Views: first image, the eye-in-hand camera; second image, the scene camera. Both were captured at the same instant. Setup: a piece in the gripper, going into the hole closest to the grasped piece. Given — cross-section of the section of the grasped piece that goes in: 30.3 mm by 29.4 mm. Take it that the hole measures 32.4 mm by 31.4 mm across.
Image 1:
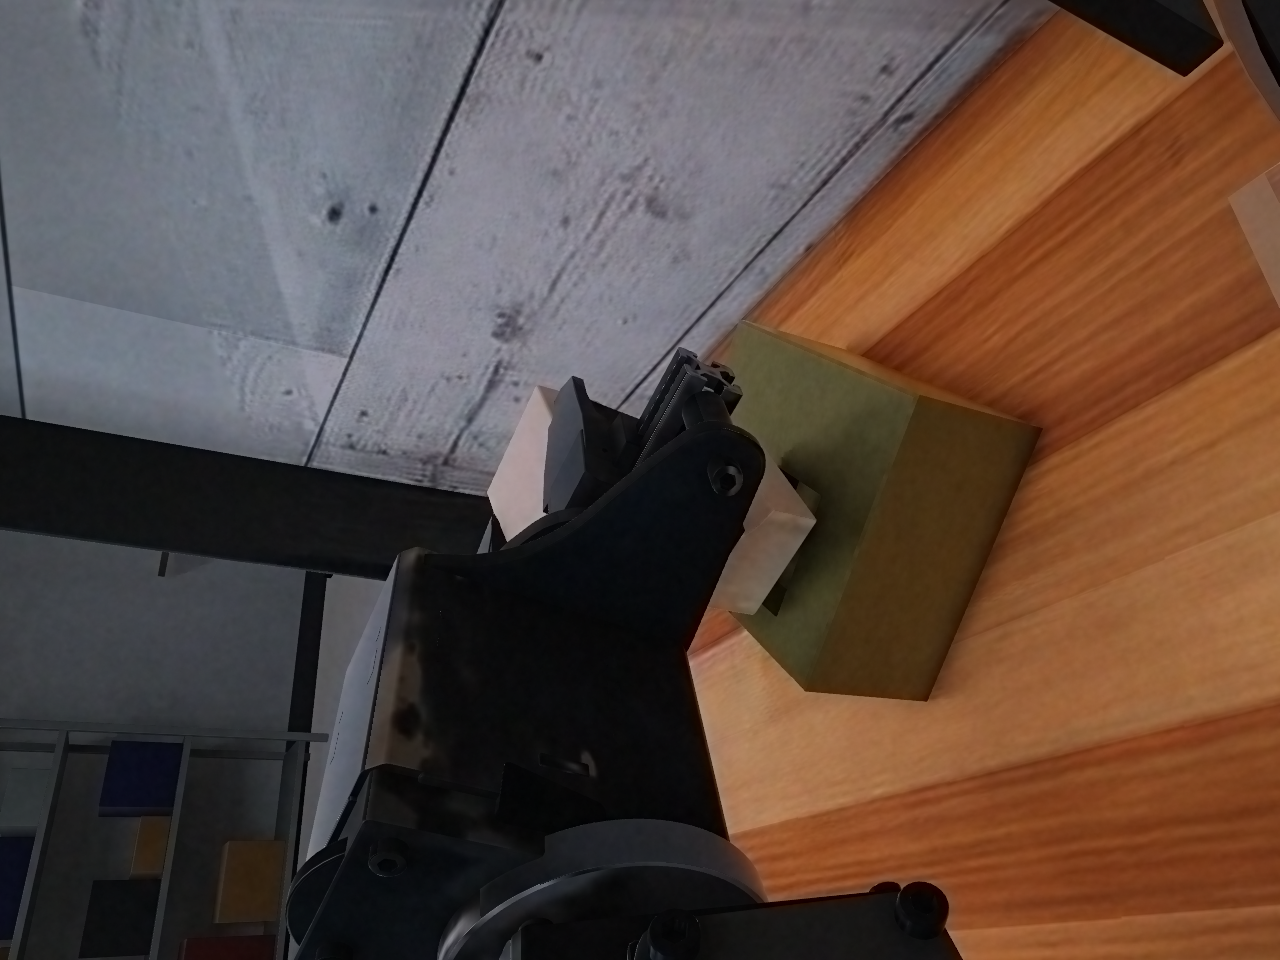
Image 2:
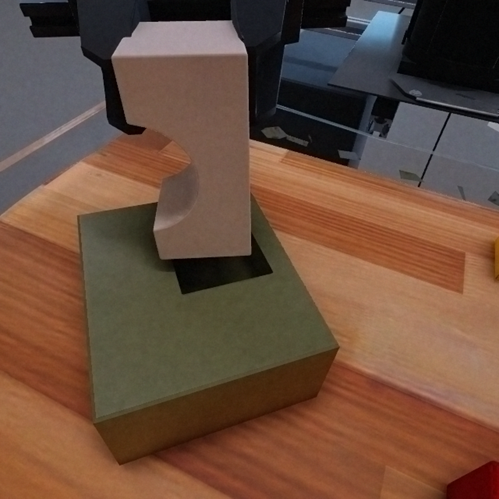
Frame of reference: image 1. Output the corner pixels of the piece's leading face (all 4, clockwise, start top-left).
x=764, y=446, x=819, y=520, x=753, y=617, x=708, y=539
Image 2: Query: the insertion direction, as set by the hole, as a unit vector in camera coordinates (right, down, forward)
[-0.06, 0.69, 0.72]
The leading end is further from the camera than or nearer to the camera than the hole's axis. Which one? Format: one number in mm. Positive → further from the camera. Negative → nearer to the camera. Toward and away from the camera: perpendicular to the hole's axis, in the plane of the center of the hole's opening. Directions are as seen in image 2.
4.9
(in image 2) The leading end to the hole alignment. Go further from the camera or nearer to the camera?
nearer
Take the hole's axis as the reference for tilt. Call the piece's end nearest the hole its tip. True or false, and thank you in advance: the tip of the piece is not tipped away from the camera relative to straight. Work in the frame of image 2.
True
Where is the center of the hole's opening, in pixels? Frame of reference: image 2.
x=216, y=251
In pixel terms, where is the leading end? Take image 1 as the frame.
x=759, y=530
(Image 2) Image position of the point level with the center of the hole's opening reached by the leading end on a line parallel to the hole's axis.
x=206, y=241
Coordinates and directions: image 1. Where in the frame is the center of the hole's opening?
x=766, y=532
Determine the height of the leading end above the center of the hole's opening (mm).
6.1 mm
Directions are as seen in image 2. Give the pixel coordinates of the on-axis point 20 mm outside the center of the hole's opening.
x=216, y=208
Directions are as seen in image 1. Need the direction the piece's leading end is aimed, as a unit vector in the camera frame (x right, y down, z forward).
[0.85, 0.18, 0.50]
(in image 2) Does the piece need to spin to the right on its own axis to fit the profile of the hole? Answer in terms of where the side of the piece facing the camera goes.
yes
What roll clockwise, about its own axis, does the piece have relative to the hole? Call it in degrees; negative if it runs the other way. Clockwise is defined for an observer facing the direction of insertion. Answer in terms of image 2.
16
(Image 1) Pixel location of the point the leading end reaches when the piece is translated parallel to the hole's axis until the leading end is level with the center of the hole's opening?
x=780, y=534
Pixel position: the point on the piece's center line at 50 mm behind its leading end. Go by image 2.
x=192, y=88
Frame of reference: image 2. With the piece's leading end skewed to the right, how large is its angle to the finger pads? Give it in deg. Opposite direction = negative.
-1
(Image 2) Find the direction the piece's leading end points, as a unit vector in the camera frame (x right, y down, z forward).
[0.00, 0.73, 0.69]
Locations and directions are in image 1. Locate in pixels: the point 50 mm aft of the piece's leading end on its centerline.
x=577, y=494
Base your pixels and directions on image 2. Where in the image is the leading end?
x=206, y=229
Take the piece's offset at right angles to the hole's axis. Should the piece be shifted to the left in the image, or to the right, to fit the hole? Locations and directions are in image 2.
It should be shifted to the right.
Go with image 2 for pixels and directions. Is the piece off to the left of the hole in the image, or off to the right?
It's off to the left.
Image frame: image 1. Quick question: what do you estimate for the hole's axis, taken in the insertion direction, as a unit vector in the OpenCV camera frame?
[0.88, 0.17, 0.44]
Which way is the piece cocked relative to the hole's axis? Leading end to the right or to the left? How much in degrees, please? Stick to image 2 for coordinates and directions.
right, 3°
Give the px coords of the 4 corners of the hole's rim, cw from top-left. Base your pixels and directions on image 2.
x=163, y=230, x=243, y=215, x=273, y=273, x=181, y=294
